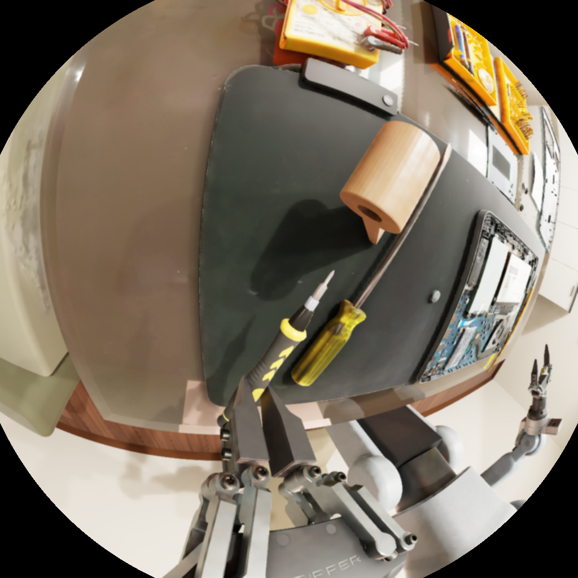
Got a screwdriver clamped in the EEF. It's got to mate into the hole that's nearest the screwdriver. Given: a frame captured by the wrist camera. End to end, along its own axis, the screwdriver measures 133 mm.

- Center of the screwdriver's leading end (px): x=334, y=270
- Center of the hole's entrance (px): x=369, y=213
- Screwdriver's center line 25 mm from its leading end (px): x=305, y=312
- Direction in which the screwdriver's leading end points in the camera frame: [0.52, -0.81, -0.26]
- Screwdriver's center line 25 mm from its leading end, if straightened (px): x=305, y=313
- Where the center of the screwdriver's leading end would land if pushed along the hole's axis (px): x=369, y=214
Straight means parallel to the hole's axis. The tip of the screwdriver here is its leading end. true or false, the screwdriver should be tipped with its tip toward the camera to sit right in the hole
false
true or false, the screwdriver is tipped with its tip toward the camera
true
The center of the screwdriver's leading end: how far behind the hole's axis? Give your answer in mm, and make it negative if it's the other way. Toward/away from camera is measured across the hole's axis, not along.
+1.8
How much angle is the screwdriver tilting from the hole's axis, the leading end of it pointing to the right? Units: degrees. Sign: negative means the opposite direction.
+1
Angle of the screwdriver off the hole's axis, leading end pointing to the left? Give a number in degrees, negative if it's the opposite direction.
-1
